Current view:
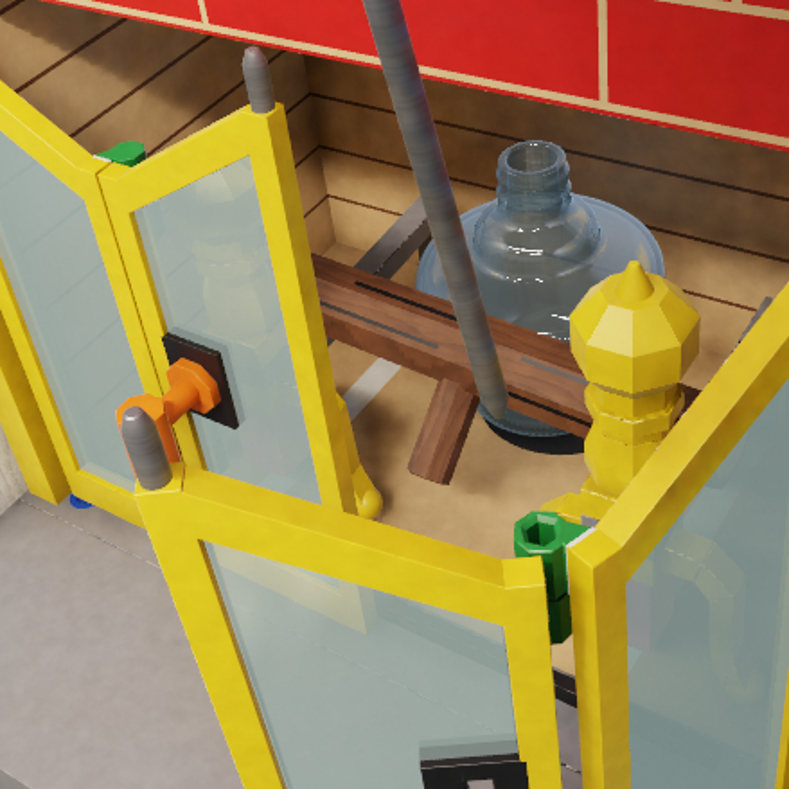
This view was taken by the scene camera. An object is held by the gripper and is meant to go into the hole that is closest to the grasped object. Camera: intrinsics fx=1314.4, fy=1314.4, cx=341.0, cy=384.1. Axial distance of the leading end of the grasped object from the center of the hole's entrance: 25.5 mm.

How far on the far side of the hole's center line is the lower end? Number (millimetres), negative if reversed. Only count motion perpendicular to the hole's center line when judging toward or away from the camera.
-0.5

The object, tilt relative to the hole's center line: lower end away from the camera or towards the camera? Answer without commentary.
away

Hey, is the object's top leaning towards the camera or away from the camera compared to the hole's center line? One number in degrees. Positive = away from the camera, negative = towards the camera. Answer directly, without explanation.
-3

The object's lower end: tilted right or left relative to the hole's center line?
right

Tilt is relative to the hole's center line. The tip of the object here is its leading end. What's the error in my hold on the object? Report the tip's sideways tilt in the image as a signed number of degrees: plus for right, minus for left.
8°

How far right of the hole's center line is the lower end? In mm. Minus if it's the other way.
-4.8

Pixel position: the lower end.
(500, 416)

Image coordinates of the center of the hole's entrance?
(541, 530)

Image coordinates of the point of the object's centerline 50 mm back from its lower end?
(418, 130)

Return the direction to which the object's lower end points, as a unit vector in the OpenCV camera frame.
[0.27, 0.69, 0.67]

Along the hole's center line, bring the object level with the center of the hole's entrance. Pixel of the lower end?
(510, 535)
